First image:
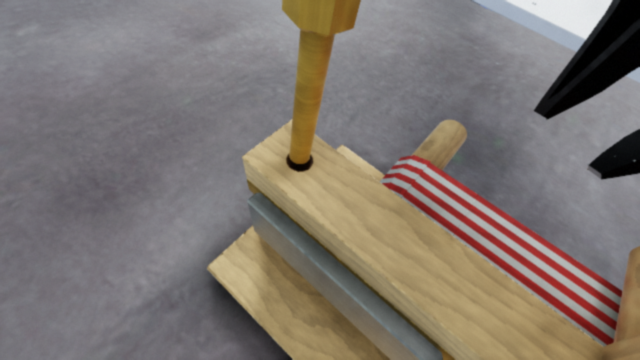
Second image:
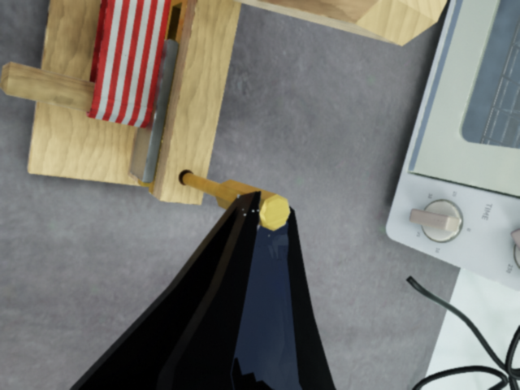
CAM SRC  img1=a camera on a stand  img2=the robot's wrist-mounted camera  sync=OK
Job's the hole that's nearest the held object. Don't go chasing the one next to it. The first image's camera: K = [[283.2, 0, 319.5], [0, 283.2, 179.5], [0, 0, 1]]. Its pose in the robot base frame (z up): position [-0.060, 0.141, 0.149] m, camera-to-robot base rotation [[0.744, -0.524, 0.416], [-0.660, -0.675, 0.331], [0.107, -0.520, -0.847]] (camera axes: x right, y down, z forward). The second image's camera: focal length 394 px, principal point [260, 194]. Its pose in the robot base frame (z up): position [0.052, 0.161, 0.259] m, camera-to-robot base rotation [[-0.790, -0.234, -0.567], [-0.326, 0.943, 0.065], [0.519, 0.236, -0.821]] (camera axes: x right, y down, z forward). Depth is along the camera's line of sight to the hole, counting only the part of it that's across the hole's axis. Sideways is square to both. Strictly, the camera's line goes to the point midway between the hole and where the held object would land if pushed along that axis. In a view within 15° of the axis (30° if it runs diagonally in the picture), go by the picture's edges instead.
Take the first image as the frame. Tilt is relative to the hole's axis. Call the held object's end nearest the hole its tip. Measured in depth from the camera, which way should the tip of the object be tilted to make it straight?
Toward the camera
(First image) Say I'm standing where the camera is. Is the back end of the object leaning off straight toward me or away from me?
Toward
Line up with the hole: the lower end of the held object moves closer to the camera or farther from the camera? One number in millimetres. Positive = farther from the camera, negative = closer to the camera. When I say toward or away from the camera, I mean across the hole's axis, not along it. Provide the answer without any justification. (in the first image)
0.0
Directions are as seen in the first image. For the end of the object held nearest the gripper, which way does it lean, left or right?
right
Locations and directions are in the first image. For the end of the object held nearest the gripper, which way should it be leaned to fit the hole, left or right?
left
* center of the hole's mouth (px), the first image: [299, 160]
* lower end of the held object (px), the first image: [299, 157]
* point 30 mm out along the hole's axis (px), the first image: [306, 75]
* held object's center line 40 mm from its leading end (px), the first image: [318, 28]
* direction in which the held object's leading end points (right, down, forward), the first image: [-0.14, 0.48, 0.86]
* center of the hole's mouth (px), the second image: [186, 177]
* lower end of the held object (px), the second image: [187, 178]
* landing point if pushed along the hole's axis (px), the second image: [186, 178]
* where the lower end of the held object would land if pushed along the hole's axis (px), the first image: [299, 160]
